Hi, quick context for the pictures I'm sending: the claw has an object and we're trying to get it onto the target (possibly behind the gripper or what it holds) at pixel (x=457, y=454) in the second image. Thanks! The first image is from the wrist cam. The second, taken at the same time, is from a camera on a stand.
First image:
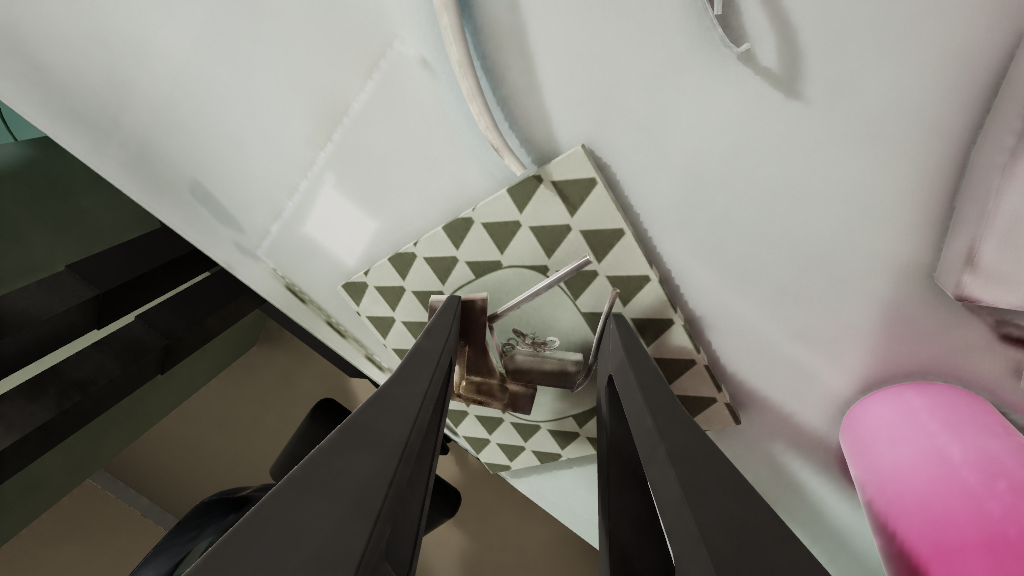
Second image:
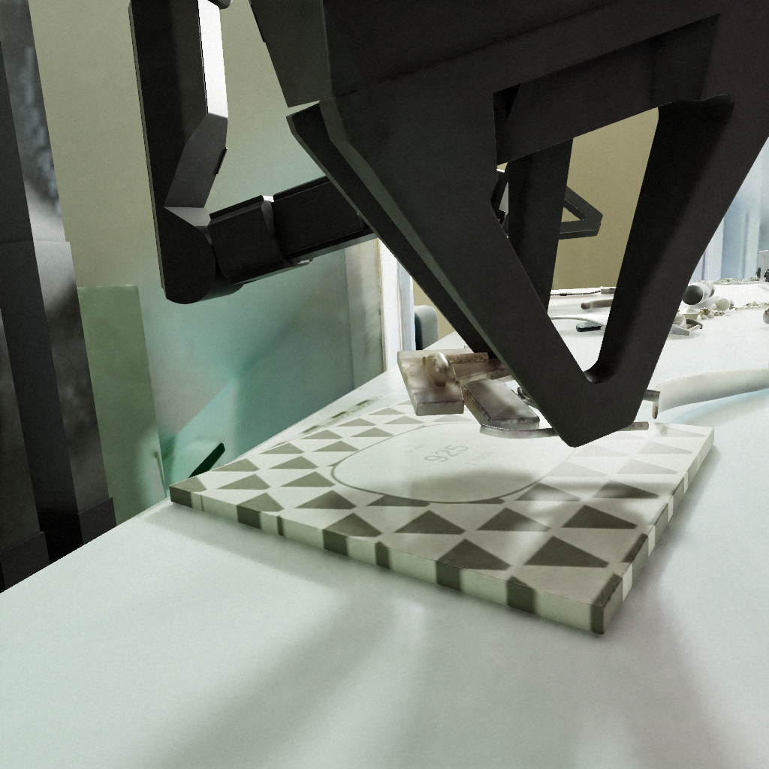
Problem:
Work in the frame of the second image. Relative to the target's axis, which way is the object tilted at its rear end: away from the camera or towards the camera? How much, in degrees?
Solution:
towards, 12.2°
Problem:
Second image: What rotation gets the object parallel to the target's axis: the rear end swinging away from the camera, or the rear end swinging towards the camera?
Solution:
away
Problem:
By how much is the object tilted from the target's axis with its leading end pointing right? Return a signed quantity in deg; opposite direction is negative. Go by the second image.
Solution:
-6.8
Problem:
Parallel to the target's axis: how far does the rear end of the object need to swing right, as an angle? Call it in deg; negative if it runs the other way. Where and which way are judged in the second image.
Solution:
-6.8
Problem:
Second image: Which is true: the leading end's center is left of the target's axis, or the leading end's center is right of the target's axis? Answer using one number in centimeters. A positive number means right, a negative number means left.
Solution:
+1.15
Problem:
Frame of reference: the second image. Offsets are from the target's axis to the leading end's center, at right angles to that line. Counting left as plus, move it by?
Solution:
11.5 mm
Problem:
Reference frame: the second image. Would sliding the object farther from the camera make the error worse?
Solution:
Yes
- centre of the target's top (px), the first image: [525, 351]
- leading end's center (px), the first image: [513, 342]
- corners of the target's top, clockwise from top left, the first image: [335, 287], [585, 138], [742, 424], [489, 476]
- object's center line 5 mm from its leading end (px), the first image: [512, 354]
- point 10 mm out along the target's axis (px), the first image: [516, 372]
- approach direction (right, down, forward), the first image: [0.28, -0.49, 0.83]
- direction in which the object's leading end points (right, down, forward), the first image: [0.04, -0.50, 0.86]
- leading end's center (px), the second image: [505, 393]
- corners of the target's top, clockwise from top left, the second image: [159, 485], [405, 398], [723, 426], [603, 609]
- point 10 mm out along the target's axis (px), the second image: [455, 412]
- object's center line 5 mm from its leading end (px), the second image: [507, 373]
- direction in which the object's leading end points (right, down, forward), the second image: [-0.02, 0.92, 0.40]
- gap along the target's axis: 1.29 cm
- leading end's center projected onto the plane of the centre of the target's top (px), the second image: [506, 445]
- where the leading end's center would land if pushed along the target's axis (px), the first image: [525, 317]
